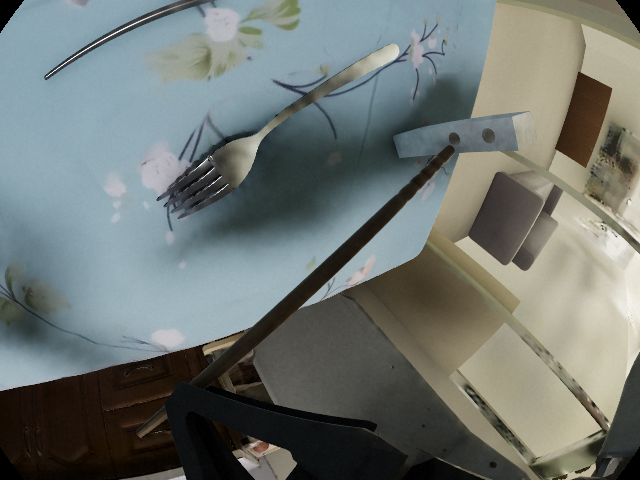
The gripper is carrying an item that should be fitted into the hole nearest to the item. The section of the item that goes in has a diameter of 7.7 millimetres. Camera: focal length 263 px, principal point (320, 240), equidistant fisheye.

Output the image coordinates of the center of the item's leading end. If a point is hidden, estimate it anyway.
(450, 149)

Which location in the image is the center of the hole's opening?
(454, 139)

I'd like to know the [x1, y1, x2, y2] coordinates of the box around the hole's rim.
[448, 132, 460, 146]

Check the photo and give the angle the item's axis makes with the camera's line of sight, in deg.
36°

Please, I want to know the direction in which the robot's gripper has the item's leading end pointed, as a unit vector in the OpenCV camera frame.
[0.71, -0.62, 0.34]

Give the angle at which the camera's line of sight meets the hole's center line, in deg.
37°

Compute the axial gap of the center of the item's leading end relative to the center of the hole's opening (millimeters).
3.6 mm

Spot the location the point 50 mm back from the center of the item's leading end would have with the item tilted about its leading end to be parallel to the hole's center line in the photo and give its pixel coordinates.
(400, 170)

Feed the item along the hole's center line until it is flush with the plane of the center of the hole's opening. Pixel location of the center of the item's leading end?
(453, 148)

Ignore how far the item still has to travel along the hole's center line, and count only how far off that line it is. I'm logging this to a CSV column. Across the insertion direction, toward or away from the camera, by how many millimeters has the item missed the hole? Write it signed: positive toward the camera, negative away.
-4.1

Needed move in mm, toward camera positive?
4.1 mm

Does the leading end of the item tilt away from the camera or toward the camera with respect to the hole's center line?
away

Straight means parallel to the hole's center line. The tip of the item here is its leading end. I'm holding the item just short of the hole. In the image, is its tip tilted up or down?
Up

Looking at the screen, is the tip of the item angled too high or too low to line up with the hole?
Too high
